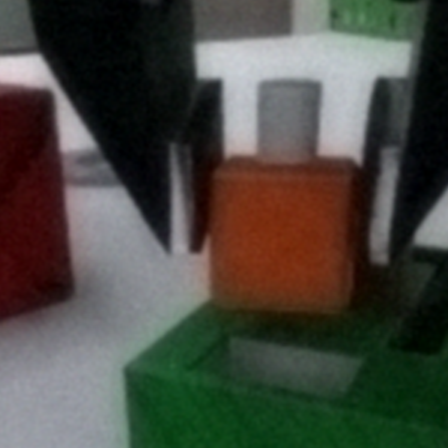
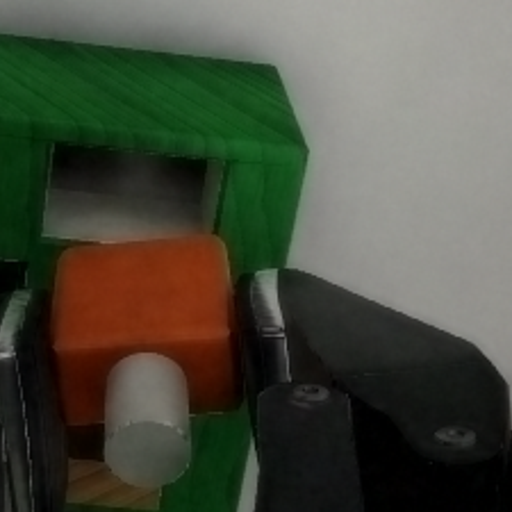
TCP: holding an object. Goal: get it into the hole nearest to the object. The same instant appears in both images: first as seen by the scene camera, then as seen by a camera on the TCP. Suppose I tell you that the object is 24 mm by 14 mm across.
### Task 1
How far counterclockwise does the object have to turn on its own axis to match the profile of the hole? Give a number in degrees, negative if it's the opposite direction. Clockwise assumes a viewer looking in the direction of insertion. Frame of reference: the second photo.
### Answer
-14
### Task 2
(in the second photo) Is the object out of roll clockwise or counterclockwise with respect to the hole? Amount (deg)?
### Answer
14 deg counterclockwise
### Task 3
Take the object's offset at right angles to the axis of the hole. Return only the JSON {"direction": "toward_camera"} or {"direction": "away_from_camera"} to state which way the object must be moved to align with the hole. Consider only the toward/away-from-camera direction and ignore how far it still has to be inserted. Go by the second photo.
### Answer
{"direction": "toward_camera"}
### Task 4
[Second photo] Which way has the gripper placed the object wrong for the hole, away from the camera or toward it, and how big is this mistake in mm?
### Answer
Away from the camera, 7 mm.
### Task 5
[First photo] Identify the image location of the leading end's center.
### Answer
(280, 299)
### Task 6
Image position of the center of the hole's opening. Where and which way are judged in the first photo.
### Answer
(278, 362)
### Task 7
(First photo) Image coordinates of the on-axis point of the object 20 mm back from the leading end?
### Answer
(285, 185)
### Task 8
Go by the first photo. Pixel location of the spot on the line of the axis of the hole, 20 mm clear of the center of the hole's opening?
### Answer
(282, 251)
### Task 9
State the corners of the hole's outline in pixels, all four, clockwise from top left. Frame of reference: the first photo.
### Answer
(189, 368), (228, 332), (367, 356), (339, 397)
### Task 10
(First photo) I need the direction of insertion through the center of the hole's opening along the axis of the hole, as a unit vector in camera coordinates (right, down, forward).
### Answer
[0.05, 0.88, 0.48]
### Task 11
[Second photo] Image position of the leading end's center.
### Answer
(144, 275)
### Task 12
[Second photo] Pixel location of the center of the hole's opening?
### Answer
(131, 201)
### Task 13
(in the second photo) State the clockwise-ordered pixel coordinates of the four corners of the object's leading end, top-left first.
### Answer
(60, 243), (220, 228), (227, 305), (72, 319)
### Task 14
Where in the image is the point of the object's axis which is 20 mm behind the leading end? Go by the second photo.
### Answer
(146, 363)
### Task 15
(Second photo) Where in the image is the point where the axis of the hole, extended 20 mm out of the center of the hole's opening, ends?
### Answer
(133, 274)
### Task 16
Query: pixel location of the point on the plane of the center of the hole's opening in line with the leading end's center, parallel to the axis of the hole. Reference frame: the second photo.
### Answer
(143, 243)
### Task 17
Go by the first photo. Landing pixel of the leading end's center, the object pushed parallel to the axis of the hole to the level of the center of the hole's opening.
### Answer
(278, 344)
